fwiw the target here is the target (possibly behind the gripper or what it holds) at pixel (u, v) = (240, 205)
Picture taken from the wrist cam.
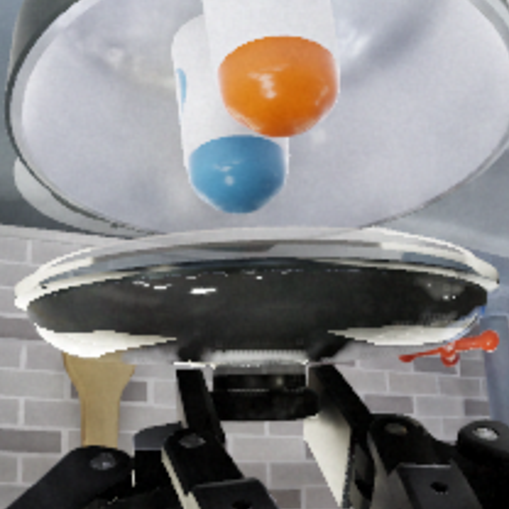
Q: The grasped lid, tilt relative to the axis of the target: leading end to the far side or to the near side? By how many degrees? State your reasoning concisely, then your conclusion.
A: If it were straight, the grasped lid would be seen about 69° from end-on
It's seen about 80° from end-on
Its rear end leans 80 - 69 = 11° to the far side, so its leading end points to the near side
=> near side, 11°
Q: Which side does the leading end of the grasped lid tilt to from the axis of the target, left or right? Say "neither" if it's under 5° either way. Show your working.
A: Leading end at [256, 282]
30 mm back along its center line: [259, 399]
If it were straight, that would be at [262, 397]
The difference has a component of 3.1 px left
At about 4.01 px/mm, that's 3.1 / 4.01 = 0.8 mm
Its rear end leans asin(0.8 / 30) = 2° that way, so its leading end points right
=> neither
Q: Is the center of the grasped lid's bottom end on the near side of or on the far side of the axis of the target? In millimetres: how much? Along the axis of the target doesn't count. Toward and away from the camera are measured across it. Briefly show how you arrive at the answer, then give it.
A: Leading end at [256, 282], target at [240, 205]
Gap along the axis ≈ 23.3 mm
Pushed straight on, it lands at [250, 201]
Its miss has a component of 3.1 px to the near side
Scale that way ≈ 1.7 px/mm
Offset = 3.1 / 1.7 = 1.8 mm
=> near side, 1.8 mm
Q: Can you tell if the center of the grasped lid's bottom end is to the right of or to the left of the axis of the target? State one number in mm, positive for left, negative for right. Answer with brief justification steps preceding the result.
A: Leading end at [256, 282], target at [240, 205]
Gap along the axis ≈ 23.3 mm
Pushed straight on, it lands at [250, 201]
Its miss has a component of 10.6 px right
Scale that way ≈ 3.68 px/mm
Offset = 10.6 / 3.68 = 2.9 mm
=> -2.9
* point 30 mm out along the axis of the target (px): [246, 309]
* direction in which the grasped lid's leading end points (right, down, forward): [-0.01, -1.00, 0.08]
